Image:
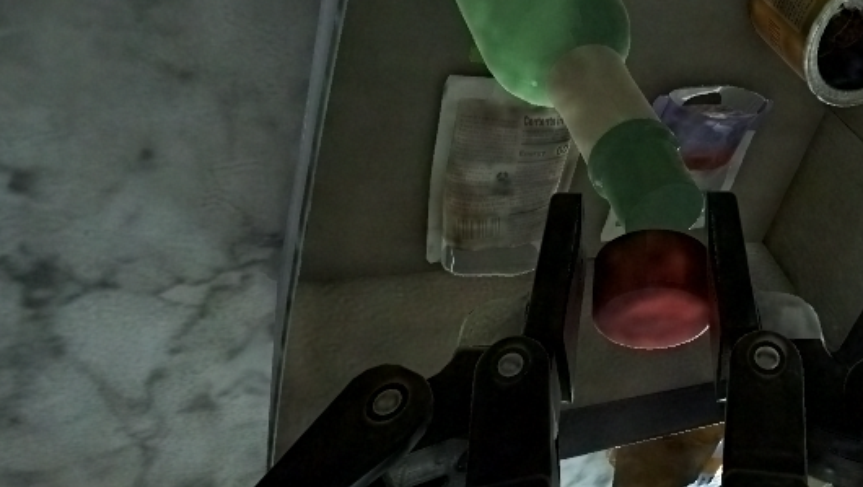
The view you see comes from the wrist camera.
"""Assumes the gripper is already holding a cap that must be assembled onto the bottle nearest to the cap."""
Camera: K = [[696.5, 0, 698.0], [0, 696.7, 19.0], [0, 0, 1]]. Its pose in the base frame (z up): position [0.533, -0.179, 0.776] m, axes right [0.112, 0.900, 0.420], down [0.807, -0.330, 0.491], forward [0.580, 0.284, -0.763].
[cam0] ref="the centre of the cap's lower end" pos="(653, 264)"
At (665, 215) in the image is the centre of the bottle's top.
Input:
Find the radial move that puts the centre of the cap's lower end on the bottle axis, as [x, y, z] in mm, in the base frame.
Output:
[0.8, 7.9, 0.0]

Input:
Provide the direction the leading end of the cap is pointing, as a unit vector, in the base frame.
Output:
[-0.02, 0.36, -0.93]

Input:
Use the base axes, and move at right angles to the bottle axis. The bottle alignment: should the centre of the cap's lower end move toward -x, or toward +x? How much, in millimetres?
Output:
1 mm +x

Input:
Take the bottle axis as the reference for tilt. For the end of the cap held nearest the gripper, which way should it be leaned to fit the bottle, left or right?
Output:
right

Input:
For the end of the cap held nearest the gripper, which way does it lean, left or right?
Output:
left

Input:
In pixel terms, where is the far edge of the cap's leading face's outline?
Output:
(669, 295)

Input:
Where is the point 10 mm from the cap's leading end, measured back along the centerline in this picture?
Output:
(653, 304)

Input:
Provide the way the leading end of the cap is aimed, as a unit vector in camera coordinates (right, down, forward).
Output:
[-0.07, -0.59, 0.80]

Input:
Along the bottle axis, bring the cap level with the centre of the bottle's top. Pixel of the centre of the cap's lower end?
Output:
(634, 227)

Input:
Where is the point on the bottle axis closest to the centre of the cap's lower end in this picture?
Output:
(685, 251)

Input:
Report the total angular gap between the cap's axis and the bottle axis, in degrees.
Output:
21
